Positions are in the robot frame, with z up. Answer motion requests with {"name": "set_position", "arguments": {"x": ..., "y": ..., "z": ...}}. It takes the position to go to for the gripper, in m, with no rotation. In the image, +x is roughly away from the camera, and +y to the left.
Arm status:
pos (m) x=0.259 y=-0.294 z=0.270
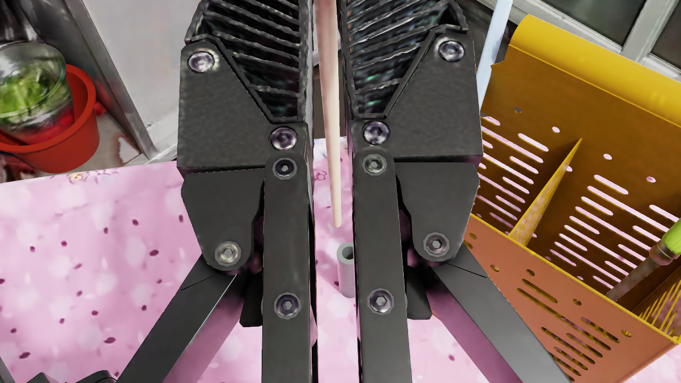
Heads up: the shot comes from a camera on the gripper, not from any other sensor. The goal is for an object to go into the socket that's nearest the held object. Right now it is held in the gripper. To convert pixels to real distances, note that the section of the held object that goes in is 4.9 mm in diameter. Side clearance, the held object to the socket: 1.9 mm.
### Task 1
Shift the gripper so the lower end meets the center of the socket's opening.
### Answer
{"name": "set_position", "arguments": {"x": 0.258, "y": -0.300, "z": 0.239}}
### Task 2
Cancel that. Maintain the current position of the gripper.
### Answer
{"name": "set_position", "arguments": {"x": 0.259, "y": -0.294, "z": 0.270}}
